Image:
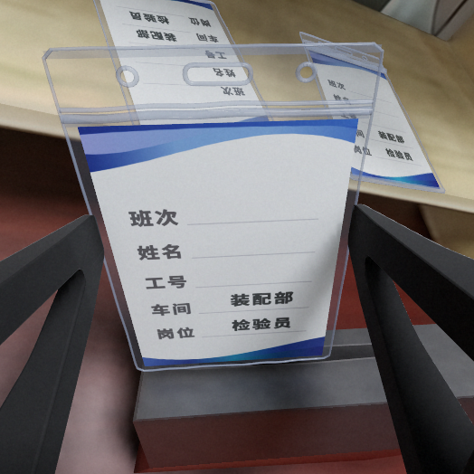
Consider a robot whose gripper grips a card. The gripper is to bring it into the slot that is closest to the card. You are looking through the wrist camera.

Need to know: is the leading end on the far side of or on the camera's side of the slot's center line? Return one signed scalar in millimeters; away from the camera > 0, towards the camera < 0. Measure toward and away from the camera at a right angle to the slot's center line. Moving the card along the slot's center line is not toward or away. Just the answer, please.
-5.8
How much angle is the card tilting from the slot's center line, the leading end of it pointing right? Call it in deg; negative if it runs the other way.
0.5
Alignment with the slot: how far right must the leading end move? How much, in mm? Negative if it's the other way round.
22.9
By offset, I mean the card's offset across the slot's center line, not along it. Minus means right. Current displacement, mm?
22.9 mm
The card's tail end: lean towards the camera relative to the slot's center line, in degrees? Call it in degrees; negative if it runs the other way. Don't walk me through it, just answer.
-0.9
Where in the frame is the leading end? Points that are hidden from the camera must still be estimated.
[234, 365]
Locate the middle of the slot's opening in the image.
[296, 355]
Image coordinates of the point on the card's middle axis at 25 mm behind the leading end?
[232, 323]
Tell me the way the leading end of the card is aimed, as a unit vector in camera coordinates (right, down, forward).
[0.00, 0.83, 0.56]
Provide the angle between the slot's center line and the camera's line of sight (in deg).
30.4
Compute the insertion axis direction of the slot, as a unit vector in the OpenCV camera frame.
[-0.01, 0.82, 0.57]
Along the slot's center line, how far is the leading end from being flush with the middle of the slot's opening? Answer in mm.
1.5 mm
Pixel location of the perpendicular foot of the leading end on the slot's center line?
[296, 353]
